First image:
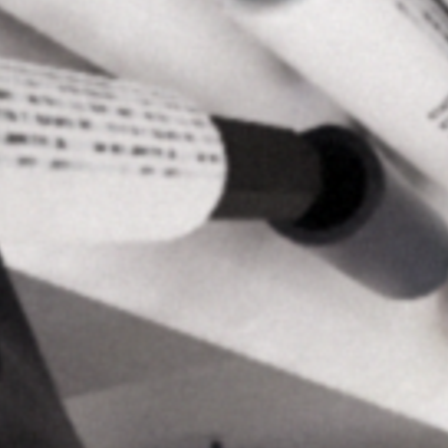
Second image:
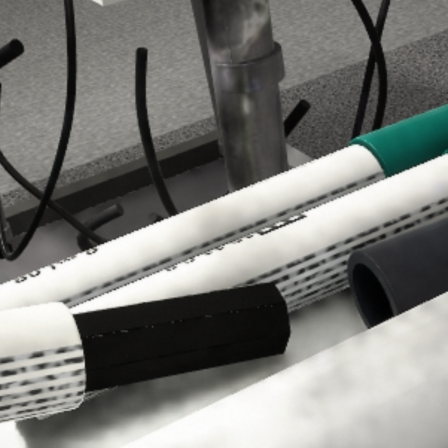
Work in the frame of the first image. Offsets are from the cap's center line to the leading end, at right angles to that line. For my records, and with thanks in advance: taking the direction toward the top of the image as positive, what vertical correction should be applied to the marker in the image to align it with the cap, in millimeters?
+5 mm

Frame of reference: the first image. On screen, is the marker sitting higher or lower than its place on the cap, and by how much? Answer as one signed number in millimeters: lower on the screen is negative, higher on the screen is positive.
-5 mm

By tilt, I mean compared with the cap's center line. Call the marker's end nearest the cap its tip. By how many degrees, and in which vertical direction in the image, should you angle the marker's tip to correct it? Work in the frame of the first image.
15° down

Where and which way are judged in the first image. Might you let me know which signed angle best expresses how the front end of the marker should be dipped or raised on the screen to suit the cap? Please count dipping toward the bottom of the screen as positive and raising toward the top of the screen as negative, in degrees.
+15°

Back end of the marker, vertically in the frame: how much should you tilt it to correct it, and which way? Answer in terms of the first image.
15°, up
